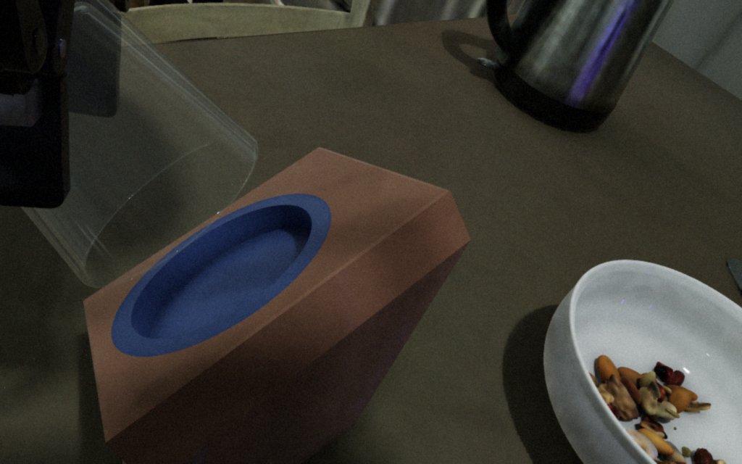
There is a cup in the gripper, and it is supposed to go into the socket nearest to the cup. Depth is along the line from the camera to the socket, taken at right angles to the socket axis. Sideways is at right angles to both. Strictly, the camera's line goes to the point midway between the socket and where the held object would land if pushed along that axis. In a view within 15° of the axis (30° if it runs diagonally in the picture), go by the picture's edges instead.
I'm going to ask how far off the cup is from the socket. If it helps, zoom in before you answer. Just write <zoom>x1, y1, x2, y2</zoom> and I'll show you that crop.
<zoom>0, 0, 390, 390</zoom>
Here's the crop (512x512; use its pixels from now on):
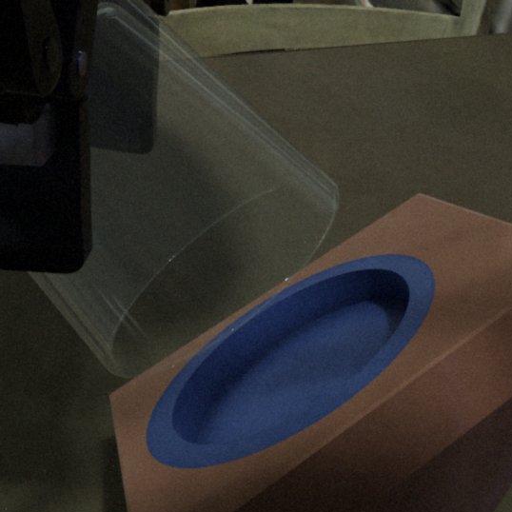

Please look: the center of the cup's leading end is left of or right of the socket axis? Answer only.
Left

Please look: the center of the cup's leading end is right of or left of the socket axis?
Left

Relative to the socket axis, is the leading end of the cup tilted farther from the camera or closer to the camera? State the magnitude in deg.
Farther, 4 degrees

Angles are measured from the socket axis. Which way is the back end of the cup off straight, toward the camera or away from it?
Toward the camera, by 4°.

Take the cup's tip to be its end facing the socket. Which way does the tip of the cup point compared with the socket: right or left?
Right

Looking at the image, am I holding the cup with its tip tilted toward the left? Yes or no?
No

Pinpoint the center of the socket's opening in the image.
(290, 347)

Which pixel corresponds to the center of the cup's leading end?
(223, 269)

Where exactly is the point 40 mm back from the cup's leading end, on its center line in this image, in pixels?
(112, 151)

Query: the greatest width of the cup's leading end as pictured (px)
292 px

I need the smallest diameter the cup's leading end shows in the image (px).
100 px

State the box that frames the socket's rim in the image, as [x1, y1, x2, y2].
[172, 269, 409, 444]

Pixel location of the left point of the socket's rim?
(172, 425)

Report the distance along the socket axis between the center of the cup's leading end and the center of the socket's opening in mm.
30.6 mm

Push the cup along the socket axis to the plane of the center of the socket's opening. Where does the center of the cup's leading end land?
(283, 355)

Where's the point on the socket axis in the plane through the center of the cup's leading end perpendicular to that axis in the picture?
(231, 261)
